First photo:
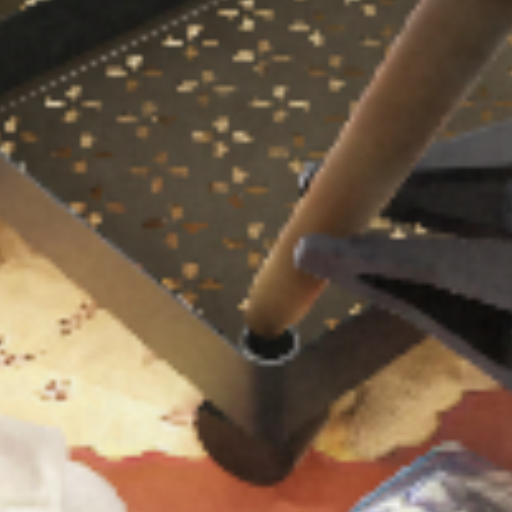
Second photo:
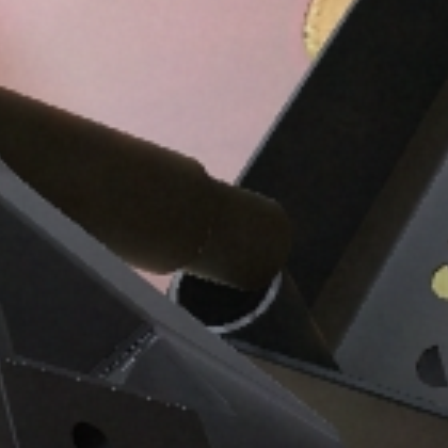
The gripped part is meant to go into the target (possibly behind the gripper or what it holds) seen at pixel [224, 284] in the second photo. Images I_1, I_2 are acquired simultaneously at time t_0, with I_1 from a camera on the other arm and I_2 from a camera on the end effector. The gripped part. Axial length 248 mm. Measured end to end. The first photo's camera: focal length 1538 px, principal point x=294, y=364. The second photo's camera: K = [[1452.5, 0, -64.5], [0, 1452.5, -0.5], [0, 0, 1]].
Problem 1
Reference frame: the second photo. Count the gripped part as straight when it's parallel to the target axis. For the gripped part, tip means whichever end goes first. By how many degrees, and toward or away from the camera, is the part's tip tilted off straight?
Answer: 8 degrees, away from the camera.
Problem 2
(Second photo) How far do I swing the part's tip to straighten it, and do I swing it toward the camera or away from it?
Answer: 8°, toward the camera
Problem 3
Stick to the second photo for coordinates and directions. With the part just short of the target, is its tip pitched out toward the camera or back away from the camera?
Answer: Back away from the camera
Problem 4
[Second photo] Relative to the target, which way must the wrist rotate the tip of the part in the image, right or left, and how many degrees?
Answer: Left, 28 degrees
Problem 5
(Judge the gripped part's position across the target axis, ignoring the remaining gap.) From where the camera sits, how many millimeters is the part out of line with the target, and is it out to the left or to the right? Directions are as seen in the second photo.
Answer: 7.0 mm, to the right
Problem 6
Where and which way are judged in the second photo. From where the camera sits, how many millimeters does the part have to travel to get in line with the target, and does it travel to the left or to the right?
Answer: 7.0 mm, to the left
